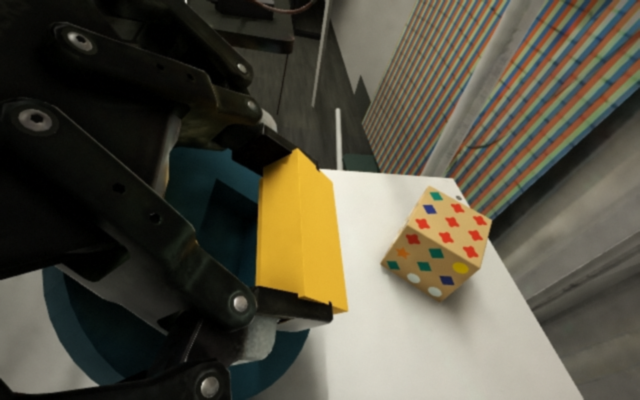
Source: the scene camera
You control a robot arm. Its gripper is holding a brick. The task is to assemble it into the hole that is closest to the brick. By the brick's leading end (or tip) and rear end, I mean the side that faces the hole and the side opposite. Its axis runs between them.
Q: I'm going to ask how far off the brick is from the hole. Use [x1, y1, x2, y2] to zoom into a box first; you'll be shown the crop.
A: [70, 70, 400, 400]
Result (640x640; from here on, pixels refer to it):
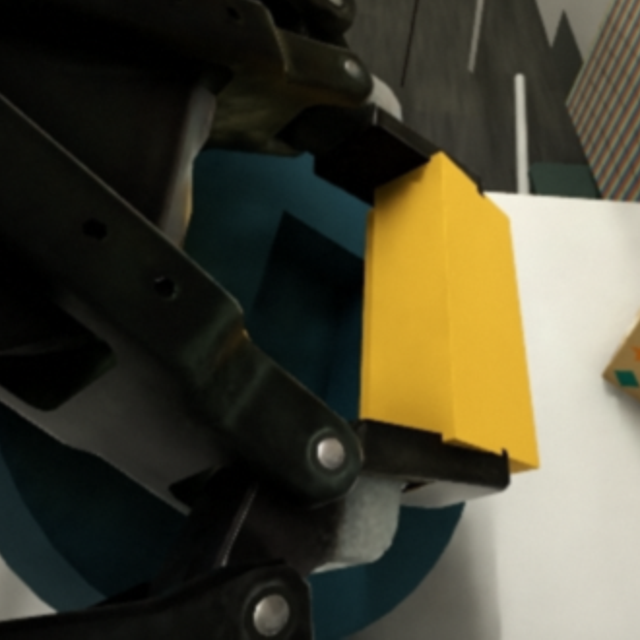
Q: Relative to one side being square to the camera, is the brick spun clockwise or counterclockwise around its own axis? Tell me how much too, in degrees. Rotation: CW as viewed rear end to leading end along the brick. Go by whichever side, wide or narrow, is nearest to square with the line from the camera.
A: 30.3° clockwise
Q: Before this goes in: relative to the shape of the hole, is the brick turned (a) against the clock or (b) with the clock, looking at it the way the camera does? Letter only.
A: a
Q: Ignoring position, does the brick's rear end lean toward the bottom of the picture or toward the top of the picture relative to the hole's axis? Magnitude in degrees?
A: 6.7° down
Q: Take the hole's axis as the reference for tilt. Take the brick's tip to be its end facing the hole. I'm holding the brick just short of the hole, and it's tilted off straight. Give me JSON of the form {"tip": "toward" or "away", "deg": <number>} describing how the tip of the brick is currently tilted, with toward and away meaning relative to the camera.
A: {"tip": "toward", "deg": 7.3}
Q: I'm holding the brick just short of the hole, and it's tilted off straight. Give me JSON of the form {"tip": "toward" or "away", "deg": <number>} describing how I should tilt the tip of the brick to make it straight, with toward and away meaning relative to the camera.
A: {"tip": "away", "deg": 7.3}
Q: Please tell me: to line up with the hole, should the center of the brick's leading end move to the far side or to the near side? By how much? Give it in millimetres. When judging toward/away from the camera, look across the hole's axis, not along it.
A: 7.0 mm to the near side
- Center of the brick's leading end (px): (400, 333)
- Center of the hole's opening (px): (310, 344)
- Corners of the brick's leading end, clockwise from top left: (366, 204), (429, 251), (437, 473), (357, 453)
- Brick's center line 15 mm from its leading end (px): (454, 315)
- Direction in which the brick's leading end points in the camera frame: [-0.86, 0.33, 0.40]
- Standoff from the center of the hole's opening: 20.4 mm
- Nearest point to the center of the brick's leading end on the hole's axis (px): (365, 313)
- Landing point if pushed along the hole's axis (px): (344, 361)
